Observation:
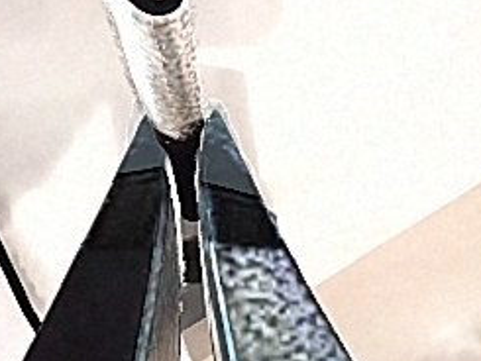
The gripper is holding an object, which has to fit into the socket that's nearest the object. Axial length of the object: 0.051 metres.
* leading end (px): (193, 209)
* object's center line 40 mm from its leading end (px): (149, 11)
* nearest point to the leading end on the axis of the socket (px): (175, 187)
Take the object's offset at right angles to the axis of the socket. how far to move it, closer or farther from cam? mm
farther, 4.7 mm
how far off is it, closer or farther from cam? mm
closer, 4.7 mm
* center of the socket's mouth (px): (193, 258)
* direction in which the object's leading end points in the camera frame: [-0.03, 0.43, 0.90]
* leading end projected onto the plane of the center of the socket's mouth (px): (208, 277)
